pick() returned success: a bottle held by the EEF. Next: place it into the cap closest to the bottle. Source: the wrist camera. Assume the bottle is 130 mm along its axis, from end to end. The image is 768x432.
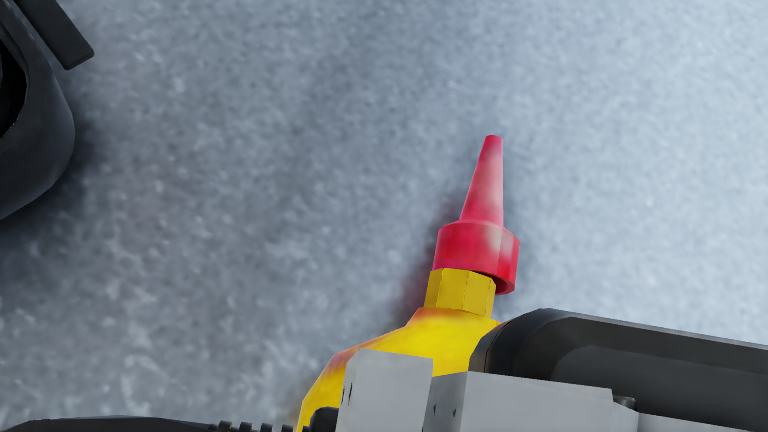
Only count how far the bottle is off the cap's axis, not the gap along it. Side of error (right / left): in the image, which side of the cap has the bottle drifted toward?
Left
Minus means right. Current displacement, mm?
2.4 mm
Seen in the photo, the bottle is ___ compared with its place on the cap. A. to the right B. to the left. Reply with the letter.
B
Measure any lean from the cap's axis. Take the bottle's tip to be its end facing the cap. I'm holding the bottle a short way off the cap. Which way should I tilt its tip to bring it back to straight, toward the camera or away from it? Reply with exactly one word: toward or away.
away
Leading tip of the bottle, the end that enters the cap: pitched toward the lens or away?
Toward the lens
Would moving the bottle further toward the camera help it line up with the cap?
No
